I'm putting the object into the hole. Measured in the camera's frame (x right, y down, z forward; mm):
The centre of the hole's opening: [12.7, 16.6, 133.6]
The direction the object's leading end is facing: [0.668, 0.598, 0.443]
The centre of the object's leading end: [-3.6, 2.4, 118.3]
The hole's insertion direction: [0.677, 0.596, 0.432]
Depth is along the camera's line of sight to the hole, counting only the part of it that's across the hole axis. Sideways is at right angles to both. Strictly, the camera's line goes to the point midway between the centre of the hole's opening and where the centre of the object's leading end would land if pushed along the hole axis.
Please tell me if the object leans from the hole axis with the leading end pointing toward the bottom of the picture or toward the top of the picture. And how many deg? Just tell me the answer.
down, 0.4°
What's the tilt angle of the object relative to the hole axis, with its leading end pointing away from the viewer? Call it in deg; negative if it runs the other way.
0.7
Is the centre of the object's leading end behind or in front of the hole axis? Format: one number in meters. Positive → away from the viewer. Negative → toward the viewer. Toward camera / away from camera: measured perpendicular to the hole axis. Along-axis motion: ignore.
-0.0044
